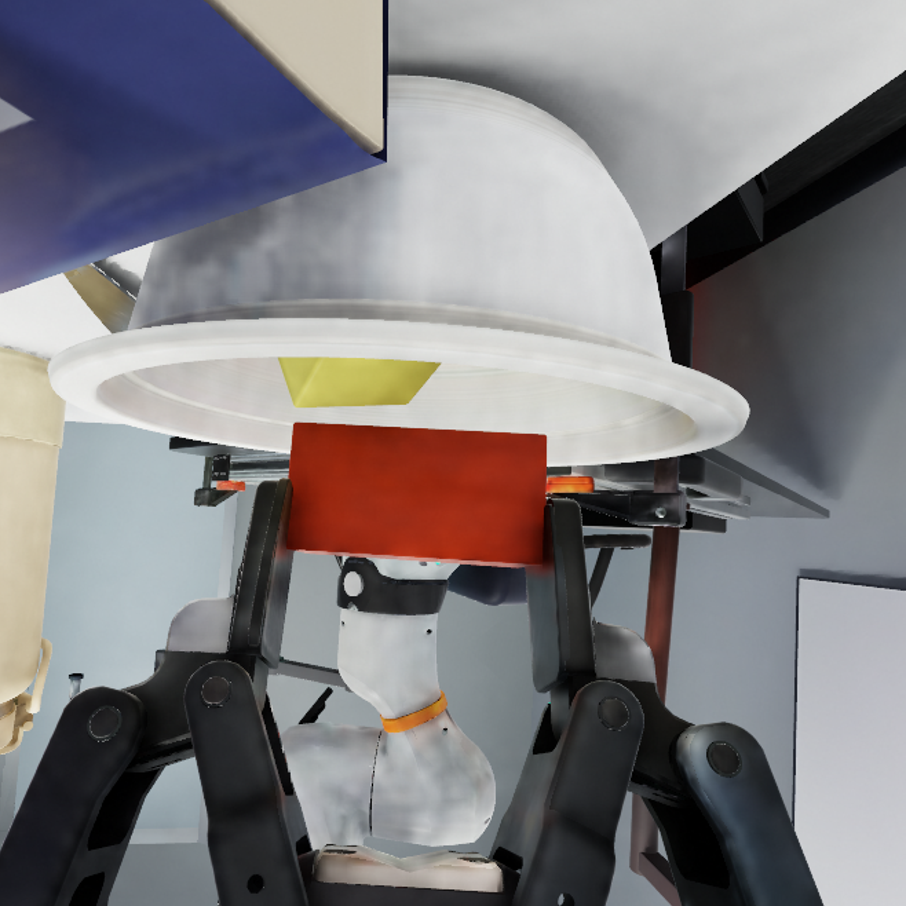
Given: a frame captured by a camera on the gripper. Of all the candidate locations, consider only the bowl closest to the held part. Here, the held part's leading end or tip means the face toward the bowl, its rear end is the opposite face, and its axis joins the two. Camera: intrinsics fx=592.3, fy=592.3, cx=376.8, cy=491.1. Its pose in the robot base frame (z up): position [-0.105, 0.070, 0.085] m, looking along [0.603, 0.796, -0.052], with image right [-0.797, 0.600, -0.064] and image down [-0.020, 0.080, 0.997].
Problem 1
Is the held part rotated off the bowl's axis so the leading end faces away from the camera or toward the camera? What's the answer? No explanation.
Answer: Away
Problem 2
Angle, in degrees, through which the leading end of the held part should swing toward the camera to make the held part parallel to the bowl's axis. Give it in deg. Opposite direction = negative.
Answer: 5
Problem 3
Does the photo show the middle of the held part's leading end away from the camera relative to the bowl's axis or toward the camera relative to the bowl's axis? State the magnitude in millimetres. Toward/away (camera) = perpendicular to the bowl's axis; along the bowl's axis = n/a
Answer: Hard to tell from this view: probably between 8 mm toward and 2 mm away. I'd look again from closer, or from another side.
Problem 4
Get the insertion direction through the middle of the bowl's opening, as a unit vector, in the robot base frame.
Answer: [0.00, 0.00, -1.00]
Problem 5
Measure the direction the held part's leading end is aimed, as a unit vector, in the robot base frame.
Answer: [0.05, 0.08, -1.00]
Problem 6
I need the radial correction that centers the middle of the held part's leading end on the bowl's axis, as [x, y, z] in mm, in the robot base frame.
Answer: [9.2, 1.3, 0.0]
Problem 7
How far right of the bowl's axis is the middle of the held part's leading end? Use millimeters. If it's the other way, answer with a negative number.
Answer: 7
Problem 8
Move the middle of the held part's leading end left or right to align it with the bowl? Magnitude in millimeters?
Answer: Left, 7 mm
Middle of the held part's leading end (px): (417, 440)
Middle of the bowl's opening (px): (391, 431)
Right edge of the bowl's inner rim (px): (663, 447)
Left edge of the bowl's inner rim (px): (128, 416)
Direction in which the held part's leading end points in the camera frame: [0.07, -0.99, 0.15]
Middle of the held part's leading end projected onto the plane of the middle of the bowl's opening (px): (418, 429)
